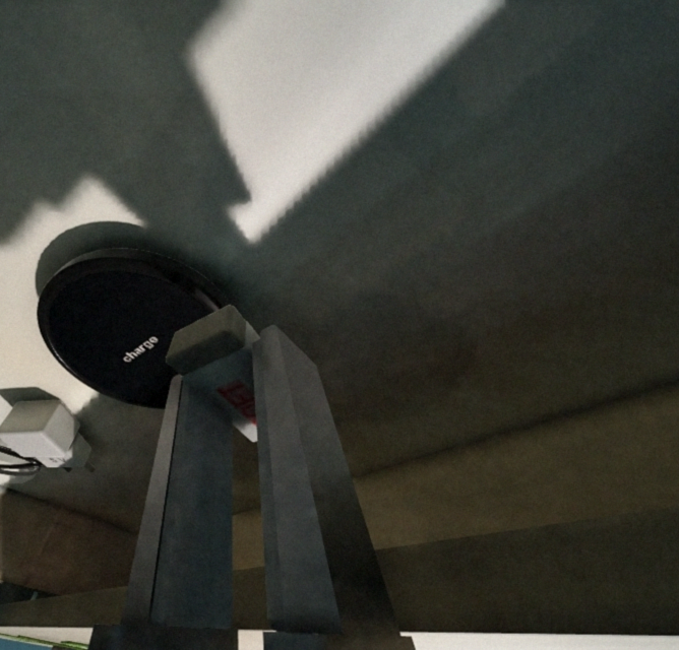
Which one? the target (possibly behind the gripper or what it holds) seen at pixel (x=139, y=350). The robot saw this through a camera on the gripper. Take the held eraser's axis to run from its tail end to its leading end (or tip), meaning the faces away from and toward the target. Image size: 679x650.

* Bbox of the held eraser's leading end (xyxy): [172, 299, 306, 413]
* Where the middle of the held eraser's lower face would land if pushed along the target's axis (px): (246, 305)
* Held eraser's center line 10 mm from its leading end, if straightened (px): (240, 392)
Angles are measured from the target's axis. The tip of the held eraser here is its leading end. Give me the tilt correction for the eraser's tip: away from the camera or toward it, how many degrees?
Toward the camera, 3°
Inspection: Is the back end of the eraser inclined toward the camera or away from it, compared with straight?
The back end is inclined 3° toward the camera.
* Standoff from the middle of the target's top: 29.0 mm
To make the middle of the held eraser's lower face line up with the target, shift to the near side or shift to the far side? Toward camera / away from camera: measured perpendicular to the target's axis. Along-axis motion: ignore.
Far side
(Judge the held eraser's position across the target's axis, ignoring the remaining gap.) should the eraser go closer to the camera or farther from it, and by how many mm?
farther from the camera, 38.3 mm
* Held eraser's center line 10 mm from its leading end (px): (241, 391)
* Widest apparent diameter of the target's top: 214 px
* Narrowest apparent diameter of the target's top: 140 px
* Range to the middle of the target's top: 13.6 cm
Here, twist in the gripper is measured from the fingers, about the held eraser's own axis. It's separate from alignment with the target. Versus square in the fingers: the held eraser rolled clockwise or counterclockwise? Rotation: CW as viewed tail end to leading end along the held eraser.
Clockwise
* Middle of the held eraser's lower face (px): (242, 364)
